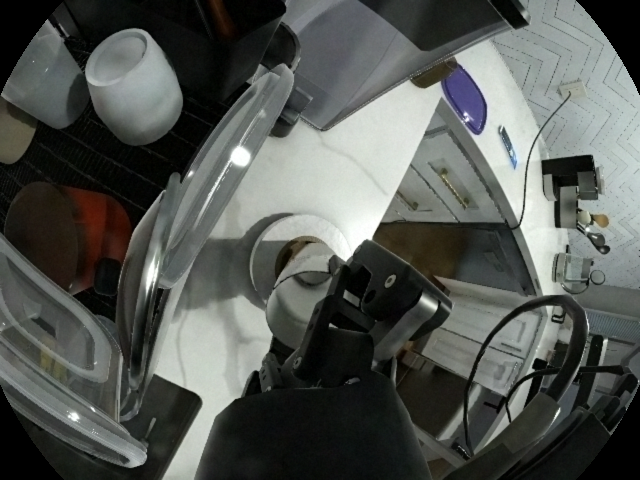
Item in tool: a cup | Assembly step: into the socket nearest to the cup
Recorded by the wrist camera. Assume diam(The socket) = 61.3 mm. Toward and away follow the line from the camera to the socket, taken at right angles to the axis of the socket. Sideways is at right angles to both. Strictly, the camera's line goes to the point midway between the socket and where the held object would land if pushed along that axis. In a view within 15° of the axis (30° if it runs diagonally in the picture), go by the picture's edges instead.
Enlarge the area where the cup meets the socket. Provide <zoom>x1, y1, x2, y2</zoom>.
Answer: <zoom>250, 200, 410, 360</zoom>
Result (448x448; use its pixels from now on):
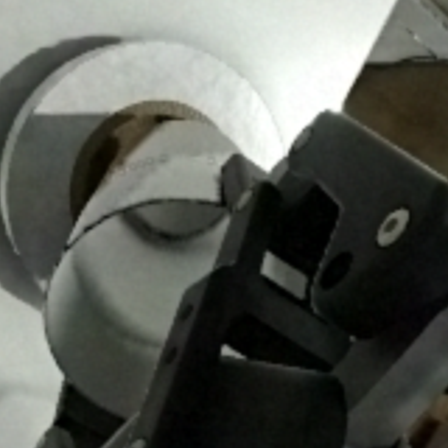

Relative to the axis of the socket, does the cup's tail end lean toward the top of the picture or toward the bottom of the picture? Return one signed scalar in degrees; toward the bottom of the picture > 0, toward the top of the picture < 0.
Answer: 20

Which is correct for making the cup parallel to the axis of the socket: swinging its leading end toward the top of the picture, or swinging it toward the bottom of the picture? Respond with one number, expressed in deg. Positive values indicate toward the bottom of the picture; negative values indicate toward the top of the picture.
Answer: 20

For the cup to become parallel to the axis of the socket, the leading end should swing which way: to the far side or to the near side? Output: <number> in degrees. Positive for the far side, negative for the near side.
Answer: -15

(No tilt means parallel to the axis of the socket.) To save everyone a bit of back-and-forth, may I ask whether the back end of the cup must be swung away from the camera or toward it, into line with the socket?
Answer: Away

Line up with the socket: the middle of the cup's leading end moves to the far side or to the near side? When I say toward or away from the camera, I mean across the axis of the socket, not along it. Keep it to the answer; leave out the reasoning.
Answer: near side

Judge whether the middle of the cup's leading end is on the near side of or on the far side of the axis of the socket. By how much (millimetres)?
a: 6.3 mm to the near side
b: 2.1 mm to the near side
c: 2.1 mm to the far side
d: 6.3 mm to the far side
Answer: c
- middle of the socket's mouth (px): [157, 191]
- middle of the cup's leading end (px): [180, 185]
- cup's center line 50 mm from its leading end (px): [181, 243]
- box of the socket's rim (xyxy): [83, 114, 226, 266]
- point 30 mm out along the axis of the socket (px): [187, 205]
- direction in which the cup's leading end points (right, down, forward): [-0.03, -0.26, 0.96]

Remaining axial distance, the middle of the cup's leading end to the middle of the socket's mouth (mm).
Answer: Can't tell exactly at this size: roughly 0 to 20 mm. A closer look would settle it.
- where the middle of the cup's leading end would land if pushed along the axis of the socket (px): [168, 180]
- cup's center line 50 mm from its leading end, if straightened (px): [240, 208]
